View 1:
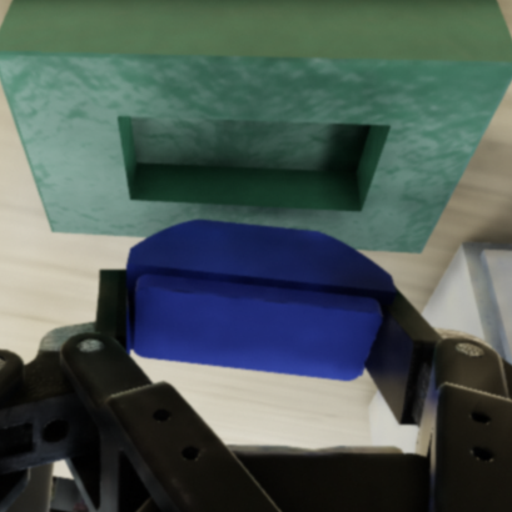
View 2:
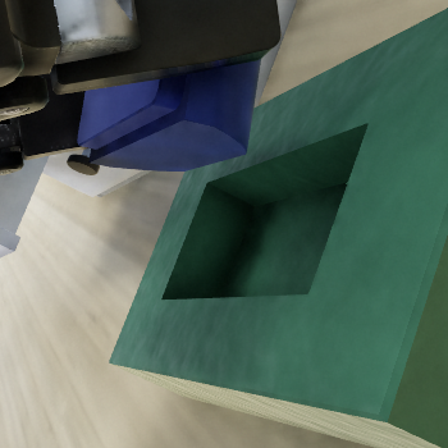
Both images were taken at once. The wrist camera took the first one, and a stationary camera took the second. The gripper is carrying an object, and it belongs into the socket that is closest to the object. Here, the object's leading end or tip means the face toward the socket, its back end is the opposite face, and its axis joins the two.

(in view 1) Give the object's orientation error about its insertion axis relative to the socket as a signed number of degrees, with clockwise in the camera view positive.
5°

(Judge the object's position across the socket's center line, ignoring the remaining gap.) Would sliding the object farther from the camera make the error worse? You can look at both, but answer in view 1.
Yes

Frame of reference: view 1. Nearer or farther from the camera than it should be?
farther

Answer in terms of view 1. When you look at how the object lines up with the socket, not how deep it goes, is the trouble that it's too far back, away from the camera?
Yes

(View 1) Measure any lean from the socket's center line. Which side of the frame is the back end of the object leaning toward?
Right

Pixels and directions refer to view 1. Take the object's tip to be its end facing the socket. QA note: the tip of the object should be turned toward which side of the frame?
Right

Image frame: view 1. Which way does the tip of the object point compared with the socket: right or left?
Left

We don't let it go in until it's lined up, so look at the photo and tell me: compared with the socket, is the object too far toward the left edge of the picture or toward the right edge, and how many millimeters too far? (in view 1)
Toward the right edge, 1.4 mm

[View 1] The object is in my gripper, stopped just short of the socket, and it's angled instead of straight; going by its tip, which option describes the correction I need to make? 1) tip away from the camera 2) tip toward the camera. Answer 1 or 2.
2

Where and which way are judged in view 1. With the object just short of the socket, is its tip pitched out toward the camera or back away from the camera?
Back away from the camera
